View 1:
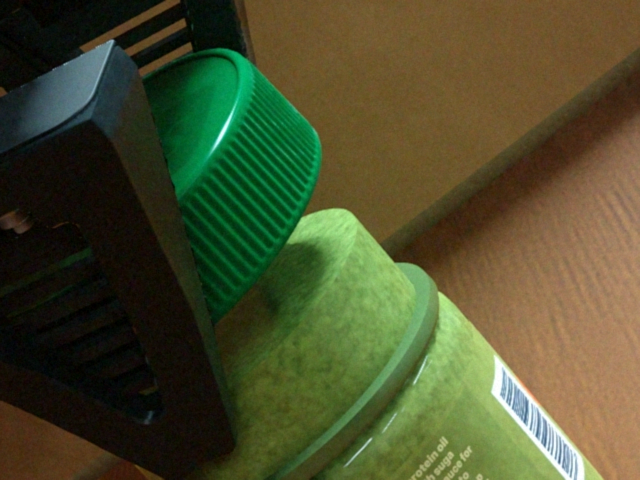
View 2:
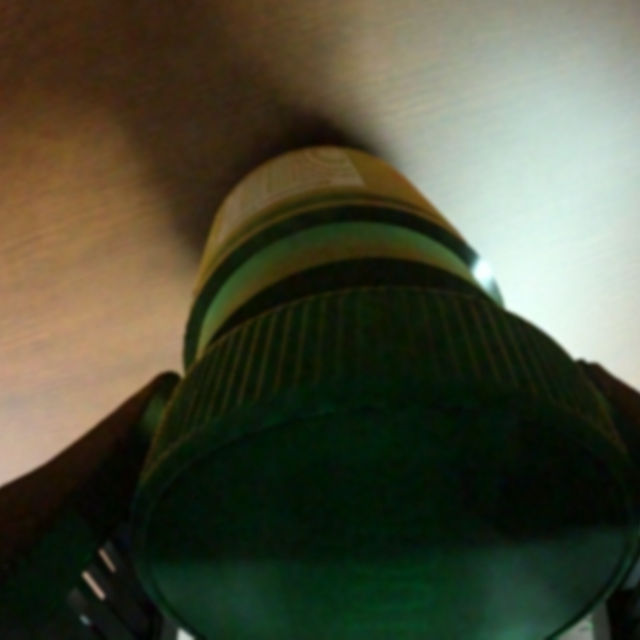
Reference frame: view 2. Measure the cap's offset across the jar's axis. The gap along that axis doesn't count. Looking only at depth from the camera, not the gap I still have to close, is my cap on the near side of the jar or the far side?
It's on the far side.
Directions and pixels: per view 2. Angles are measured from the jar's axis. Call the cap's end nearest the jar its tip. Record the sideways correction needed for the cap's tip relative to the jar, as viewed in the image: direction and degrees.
Left, 8°
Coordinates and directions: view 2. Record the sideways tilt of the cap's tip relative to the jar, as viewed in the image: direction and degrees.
Right, 8°
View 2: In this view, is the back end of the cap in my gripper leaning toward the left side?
Yes
